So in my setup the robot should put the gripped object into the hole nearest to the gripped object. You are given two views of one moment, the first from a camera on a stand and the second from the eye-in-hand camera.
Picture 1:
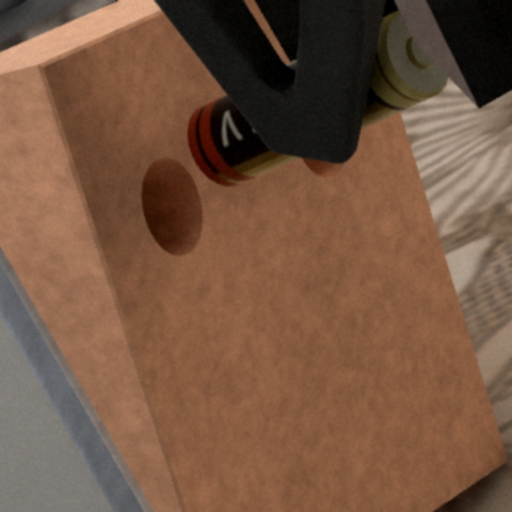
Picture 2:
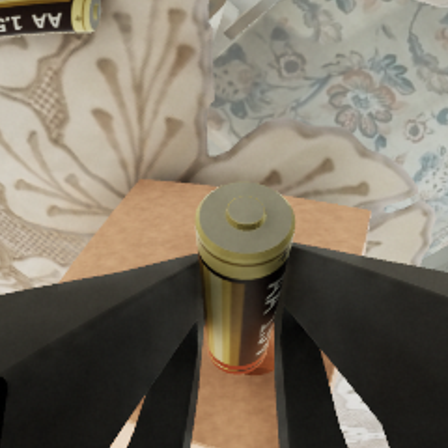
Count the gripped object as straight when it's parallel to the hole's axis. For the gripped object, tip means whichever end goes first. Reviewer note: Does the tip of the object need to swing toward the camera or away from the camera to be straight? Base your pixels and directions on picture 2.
The tip needs to swing 13° toward the camera.
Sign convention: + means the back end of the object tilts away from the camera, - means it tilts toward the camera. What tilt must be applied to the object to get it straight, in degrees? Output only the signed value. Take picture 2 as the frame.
+13
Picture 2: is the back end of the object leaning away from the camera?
no
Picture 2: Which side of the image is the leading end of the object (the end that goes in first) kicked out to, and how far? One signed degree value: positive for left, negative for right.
5°
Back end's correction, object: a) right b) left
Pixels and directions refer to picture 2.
b
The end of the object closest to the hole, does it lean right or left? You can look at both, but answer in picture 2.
It leans left.
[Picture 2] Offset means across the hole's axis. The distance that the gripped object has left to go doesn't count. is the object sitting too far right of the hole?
no
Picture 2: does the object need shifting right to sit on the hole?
yes
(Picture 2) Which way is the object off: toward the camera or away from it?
Toward the camera, 6.5 mm.
